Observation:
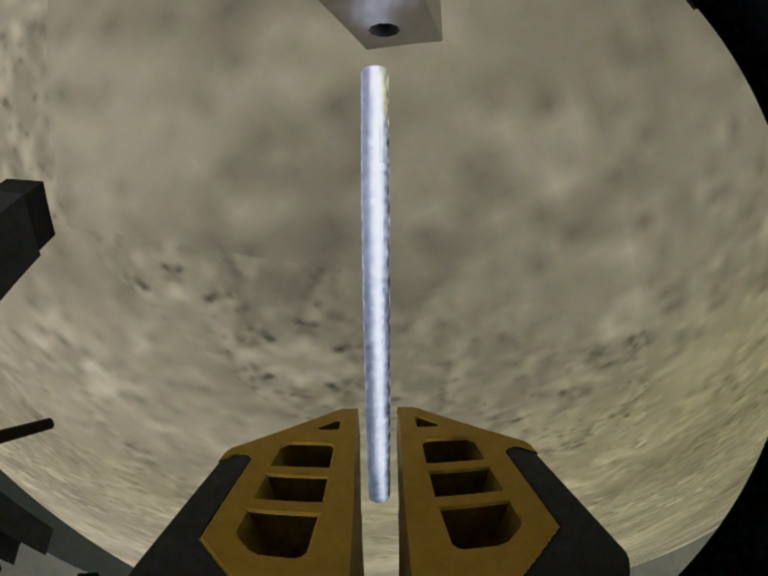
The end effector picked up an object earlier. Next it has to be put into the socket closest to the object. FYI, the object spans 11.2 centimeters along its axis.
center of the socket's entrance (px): x=384, y=30
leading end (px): x=374, y=69
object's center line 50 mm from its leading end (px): x=376, y=286
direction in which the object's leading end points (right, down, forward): [-0.01, -0.98, -0.20]
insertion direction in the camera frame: [-0.01, -0.98, -0.19]
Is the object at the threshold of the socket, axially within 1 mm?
no
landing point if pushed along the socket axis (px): x=374, y=37
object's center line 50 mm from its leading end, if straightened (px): x=377, y=287
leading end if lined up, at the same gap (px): x=384, y=62
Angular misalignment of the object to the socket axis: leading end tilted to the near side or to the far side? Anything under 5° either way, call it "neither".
neither
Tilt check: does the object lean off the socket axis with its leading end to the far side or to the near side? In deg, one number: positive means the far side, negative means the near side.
-0.6
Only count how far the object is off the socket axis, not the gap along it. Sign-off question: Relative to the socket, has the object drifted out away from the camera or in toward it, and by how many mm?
Out away from the camera, 3.9 mm
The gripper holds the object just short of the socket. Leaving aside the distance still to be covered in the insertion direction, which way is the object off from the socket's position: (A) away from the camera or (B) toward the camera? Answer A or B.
A
